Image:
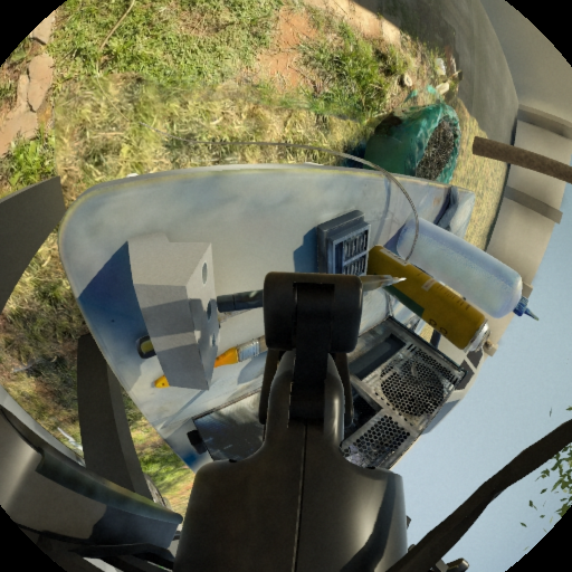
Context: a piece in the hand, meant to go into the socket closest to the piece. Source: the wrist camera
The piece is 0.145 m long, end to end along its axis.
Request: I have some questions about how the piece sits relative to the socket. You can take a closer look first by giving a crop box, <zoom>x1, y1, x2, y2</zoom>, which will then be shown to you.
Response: <zoom>190, 250, 310, 370</zoom>
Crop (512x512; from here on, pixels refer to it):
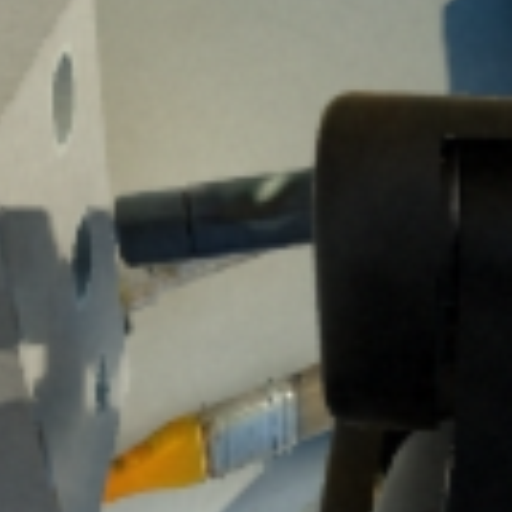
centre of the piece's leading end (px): [117, 232]
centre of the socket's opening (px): [82, 258]
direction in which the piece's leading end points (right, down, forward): [-0.98, 0.13, -0.17]
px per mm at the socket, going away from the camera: 1.4
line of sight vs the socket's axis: 76.8 deg
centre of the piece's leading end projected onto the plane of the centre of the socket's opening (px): [80, 230]
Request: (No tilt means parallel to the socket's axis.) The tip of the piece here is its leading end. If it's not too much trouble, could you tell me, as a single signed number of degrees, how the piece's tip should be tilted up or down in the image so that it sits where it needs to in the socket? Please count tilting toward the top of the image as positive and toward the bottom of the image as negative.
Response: +10.3°
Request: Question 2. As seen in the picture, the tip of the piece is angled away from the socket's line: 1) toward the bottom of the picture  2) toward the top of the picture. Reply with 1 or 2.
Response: 1
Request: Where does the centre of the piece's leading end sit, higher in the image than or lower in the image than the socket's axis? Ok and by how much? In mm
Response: higher, 4.3 mm
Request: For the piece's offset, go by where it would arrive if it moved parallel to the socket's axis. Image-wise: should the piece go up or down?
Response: Down
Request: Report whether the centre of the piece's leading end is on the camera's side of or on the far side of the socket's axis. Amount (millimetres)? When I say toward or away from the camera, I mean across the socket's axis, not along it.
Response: Can't tell exactly from this view: probably between 9.0 mm to the camera's side and 5.0 mm to the far side. I'd look again from closer, or from another side.
